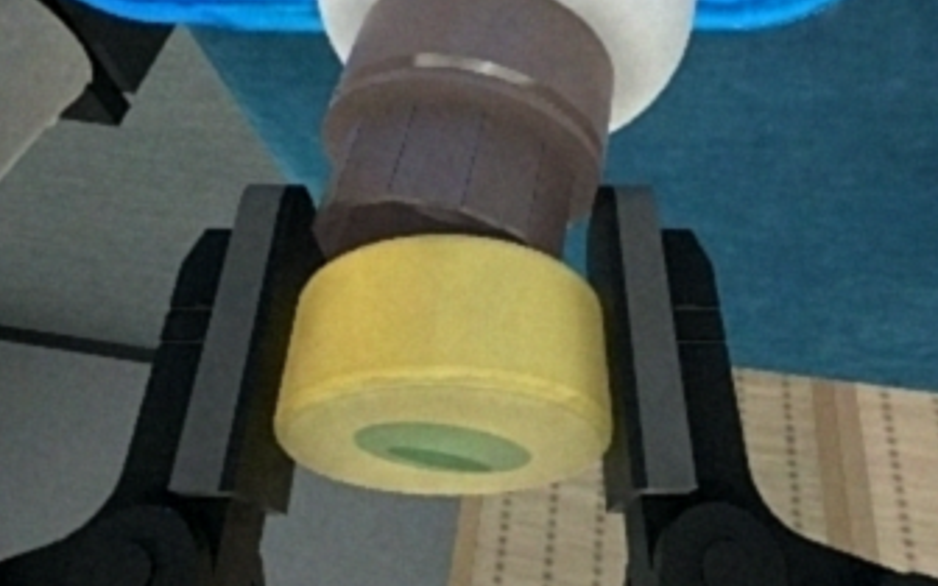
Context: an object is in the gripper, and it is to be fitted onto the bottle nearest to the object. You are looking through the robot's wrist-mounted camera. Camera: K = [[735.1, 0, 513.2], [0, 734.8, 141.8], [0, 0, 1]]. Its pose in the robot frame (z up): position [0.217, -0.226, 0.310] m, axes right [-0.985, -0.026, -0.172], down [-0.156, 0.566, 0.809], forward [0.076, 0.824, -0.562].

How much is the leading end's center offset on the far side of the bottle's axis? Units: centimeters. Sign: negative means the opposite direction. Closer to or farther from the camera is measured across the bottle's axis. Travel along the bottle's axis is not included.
0.29

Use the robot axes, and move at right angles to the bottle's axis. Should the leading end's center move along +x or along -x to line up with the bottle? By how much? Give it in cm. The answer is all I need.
0.33 cm +x

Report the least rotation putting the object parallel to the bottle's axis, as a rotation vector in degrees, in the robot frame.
[-6, 10, 0]

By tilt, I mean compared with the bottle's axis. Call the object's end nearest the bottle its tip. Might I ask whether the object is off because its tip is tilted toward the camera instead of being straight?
No

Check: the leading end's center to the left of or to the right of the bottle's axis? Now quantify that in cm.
0.38 cm right

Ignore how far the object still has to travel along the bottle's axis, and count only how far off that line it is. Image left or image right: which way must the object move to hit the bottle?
Image left

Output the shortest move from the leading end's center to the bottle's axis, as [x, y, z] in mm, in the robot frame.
[3.3, -3.4, 0.0]

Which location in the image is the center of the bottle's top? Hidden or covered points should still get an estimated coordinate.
(435, 261)

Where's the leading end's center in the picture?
(452, 313)

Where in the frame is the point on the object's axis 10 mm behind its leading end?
(448, 384)

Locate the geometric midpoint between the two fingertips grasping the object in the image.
(453, 248)

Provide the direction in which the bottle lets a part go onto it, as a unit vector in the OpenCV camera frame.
[0.17, -0.81, 0.56]

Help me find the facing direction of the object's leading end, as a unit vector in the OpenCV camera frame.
[-0.01, -0.76, 0.65]

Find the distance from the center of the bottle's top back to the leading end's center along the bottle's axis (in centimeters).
0.54

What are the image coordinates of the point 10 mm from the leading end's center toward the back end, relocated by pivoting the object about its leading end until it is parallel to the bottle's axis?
(435, 386)

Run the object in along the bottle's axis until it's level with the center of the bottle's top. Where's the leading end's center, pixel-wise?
(460, 276)

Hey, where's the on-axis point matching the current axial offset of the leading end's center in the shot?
(426, 298)

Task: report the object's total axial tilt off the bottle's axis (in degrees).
11.9
